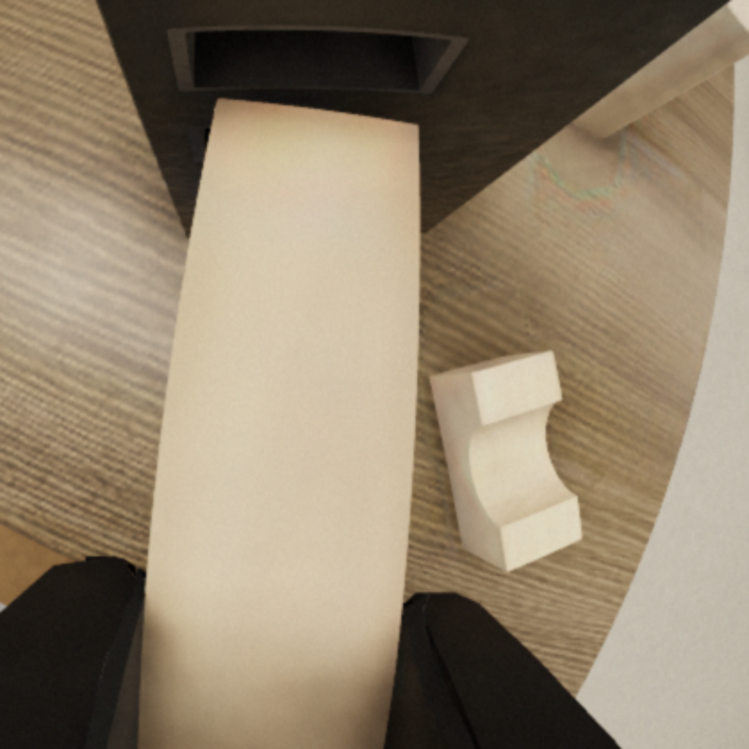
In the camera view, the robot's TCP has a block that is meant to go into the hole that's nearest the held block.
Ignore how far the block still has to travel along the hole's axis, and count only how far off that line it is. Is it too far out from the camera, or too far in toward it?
Too far out from the camera, 6.0 mm.
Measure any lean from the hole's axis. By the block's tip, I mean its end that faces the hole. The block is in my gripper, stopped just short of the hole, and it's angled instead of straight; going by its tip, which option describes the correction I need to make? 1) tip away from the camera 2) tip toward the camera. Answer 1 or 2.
2
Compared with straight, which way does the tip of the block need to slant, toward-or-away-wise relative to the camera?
Toward the camera
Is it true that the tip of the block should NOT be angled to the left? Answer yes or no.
no
